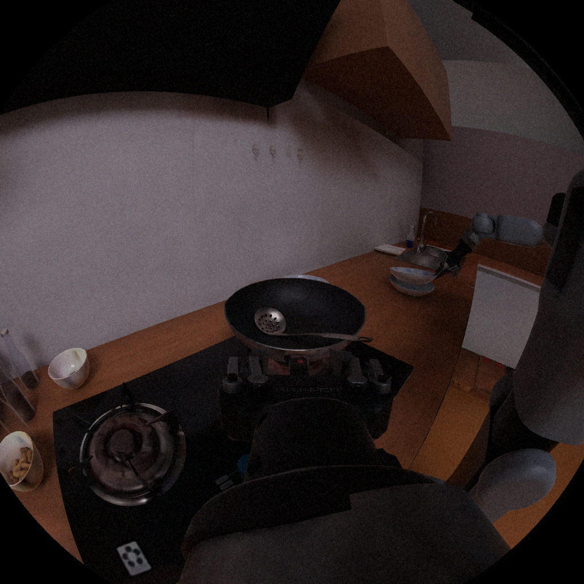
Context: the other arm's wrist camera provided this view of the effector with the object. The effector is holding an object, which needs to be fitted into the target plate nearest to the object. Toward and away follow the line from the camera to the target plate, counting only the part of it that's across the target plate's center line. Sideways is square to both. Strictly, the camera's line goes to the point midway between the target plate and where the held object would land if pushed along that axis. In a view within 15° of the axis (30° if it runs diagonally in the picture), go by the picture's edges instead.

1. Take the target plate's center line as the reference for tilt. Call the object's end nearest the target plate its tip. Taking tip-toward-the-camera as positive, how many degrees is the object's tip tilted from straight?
9 degrees
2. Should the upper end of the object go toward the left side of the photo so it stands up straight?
No
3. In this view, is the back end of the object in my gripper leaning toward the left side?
Yes
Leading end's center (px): (412,281)
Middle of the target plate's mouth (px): (412,281)
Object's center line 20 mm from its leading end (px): (412,276)
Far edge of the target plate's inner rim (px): (413,275)
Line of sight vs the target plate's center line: 72 deg
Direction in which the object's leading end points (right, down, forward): [-0.03, 0.97, 0.25]
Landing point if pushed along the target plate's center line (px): (411,284)
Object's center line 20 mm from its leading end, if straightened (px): (413,276)
